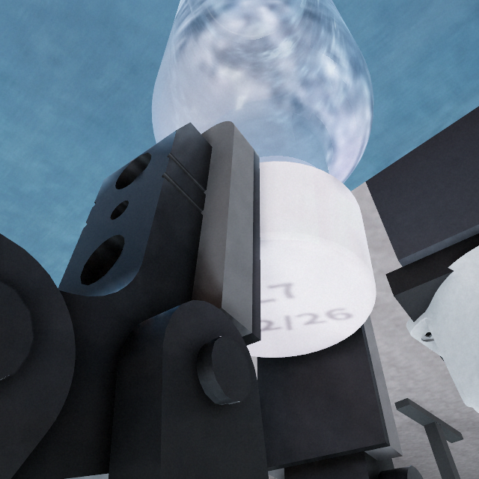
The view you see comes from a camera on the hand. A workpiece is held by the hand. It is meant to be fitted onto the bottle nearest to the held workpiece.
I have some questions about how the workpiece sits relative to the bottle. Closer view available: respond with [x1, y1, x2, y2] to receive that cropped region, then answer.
[160, 80, 420, 340]
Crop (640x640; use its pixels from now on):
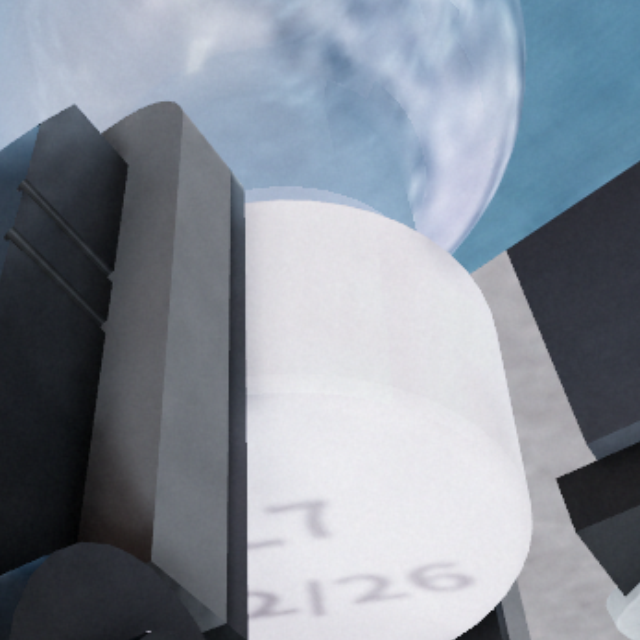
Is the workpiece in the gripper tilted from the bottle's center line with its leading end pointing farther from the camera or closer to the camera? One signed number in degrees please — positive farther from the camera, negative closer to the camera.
-1.3
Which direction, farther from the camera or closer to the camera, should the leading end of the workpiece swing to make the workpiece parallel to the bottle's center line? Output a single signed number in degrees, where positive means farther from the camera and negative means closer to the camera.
1.3
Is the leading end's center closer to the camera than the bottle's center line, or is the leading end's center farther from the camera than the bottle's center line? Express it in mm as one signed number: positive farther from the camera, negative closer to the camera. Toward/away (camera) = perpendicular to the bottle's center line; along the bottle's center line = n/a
-2
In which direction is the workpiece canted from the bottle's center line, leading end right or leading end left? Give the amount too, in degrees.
Right, 3.2°
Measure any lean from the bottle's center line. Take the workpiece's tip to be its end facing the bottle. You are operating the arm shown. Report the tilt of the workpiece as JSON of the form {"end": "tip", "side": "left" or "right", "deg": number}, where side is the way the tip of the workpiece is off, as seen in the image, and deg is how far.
{"end": "tip", "side": "right", "deg": 3.2}
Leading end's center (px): (278, 375)
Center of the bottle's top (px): (272, 323)
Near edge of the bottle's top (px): (254, 188)
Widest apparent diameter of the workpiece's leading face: 433 px
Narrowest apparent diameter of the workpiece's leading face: 309 px
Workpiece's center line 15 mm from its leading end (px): (286, 535)
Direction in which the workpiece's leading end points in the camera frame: [0.02, -0.71, 0.70]
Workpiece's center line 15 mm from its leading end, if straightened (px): (298, 531)
